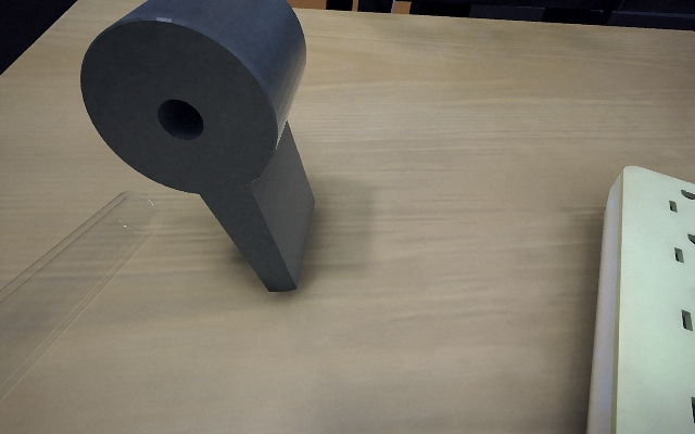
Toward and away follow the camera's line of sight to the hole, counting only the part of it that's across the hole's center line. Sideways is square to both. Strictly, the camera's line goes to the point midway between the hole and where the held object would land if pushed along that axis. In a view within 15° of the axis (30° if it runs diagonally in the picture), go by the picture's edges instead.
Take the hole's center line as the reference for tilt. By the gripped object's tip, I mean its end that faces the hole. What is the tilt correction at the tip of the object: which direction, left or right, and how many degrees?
Left, 8°

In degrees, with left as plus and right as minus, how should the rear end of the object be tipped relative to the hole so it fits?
-8°

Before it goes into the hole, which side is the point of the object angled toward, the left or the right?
It's angled toward the right.

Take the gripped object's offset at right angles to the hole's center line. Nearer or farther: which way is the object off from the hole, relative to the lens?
Farther

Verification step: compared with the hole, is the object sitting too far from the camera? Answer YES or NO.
YES

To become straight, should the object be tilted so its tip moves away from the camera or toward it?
It should be tilted so its tip moves toward the camera.

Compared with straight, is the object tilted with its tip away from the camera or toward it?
It's tilted with its tip away from the camera.

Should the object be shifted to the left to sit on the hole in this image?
Yes

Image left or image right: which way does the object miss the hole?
Image right

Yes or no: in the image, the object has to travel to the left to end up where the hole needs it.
Yes
